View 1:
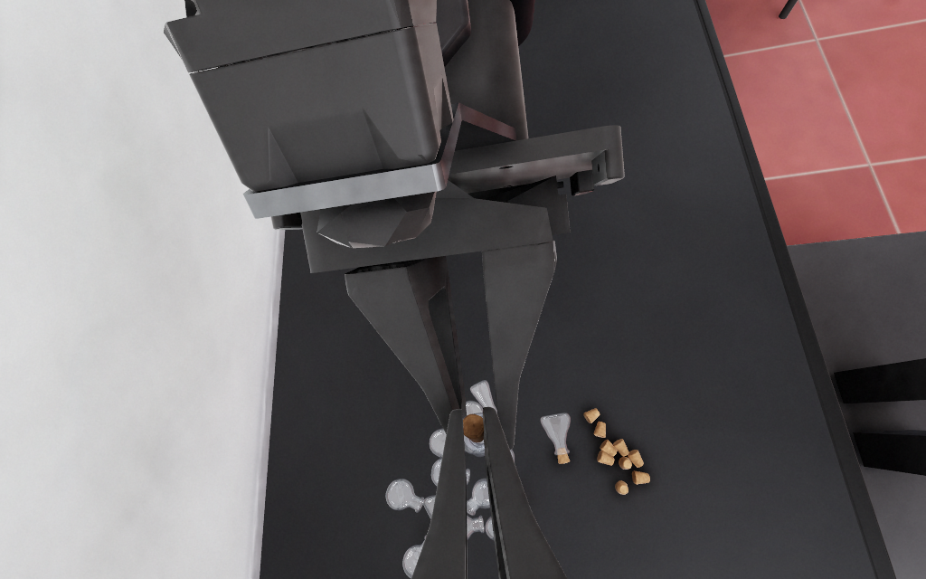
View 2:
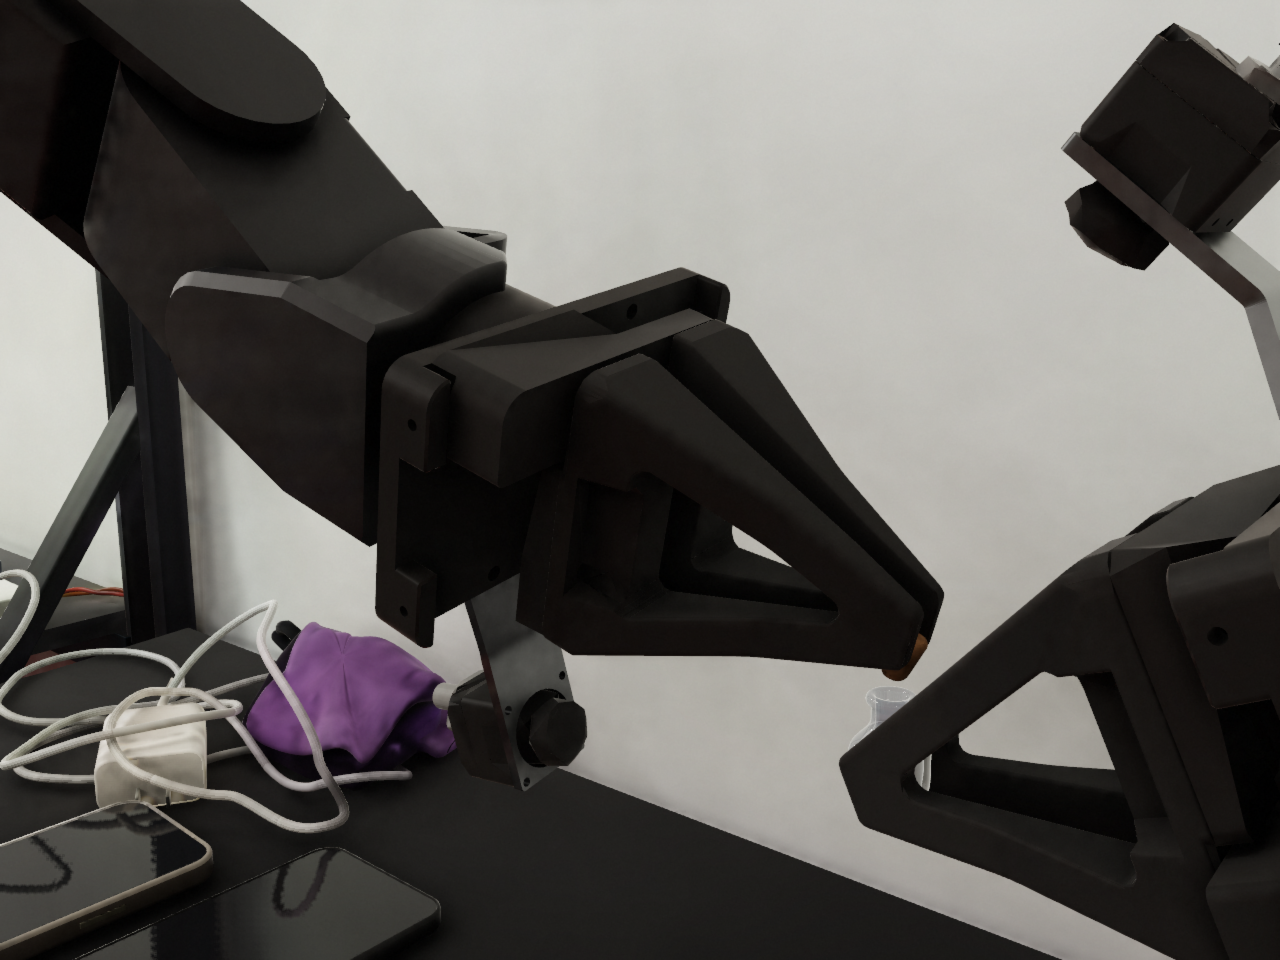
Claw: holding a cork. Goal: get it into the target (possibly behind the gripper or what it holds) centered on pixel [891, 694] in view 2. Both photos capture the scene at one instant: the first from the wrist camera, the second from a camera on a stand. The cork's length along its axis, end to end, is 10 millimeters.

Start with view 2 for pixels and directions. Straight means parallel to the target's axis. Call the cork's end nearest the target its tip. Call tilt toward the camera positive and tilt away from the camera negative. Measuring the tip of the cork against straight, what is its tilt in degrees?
-7°
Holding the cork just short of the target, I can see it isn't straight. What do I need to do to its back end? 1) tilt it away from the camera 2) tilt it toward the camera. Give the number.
1
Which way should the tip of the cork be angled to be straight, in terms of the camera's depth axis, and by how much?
Toward the camera, 7°
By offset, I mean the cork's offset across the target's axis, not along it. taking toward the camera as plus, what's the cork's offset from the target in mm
+0.6 mm
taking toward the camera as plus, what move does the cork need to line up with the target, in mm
-0.6 mm
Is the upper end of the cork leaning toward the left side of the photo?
No
